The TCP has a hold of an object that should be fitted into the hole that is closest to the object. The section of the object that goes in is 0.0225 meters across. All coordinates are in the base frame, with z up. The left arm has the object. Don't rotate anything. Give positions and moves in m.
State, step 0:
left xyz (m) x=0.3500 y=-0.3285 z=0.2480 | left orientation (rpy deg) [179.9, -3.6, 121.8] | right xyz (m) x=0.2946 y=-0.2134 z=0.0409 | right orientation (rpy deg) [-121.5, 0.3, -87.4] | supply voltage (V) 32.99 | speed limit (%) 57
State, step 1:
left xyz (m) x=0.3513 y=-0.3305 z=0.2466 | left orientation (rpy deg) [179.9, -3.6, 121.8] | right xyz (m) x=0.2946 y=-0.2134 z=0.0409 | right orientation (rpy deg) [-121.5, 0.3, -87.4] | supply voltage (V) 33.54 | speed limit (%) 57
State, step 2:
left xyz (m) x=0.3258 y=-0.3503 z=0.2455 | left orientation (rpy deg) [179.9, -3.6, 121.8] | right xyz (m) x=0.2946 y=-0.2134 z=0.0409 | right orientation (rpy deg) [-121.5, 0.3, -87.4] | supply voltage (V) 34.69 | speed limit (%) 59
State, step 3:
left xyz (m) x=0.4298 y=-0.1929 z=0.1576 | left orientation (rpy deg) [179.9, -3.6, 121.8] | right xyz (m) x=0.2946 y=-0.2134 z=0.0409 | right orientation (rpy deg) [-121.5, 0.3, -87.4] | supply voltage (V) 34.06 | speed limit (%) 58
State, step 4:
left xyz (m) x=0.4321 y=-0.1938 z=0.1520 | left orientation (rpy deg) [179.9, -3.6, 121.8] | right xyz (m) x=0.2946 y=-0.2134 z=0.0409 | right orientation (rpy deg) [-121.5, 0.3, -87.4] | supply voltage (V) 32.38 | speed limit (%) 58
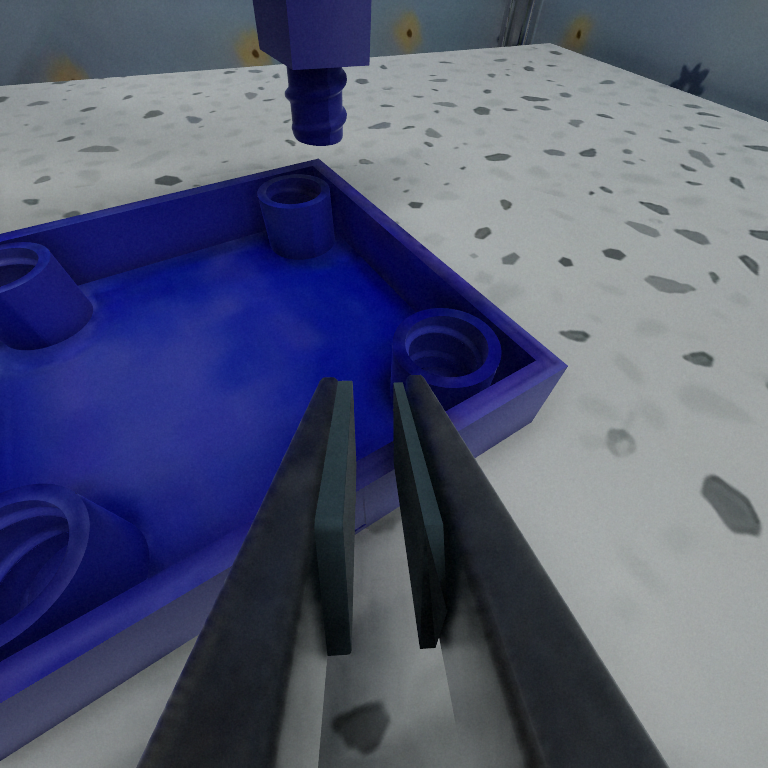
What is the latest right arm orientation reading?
[-121.5, 0.3, -87.4]
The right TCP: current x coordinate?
0.2946 m
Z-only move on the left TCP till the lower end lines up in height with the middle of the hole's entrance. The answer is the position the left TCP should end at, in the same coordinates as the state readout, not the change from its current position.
x=0.4321 y=-0.1938 z=0.1323
